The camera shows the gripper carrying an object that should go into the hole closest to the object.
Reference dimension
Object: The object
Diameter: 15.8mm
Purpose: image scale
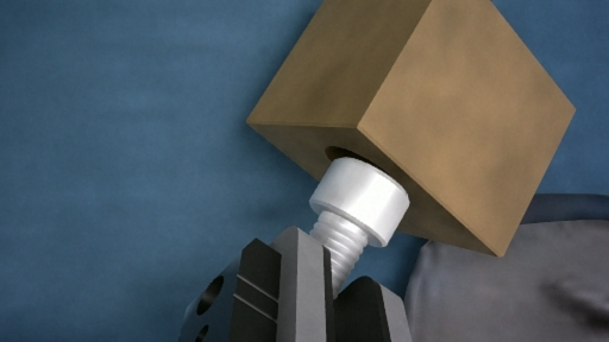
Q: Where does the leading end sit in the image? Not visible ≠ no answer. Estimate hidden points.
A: (373, 178)
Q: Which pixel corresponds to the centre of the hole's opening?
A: (361, 170)
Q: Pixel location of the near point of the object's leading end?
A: (380, 168)
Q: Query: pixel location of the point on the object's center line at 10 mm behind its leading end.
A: (345, 225)
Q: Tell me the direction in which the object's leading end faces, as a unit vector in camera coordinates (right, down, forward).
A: [0.51, -0.83, 0.23]
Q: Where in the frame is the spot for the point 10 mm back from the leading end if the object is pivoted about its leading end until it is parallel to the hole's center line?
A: (346, 225)
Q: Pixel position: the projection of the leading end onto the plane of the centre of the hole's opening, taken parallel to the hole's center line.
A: (380, 165)
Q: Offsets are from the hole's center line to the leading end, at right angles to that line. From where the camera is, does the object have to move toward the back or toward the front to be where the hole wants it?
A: back
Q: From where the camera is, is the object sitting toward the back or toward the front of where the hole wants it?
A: front
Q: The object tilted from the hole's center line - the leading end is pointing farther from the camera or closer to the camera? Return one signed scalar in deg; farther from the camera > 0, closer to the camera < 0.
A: 0
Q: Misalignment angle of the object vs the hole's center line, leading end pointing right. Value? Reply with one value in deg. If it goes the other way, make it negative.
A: 1
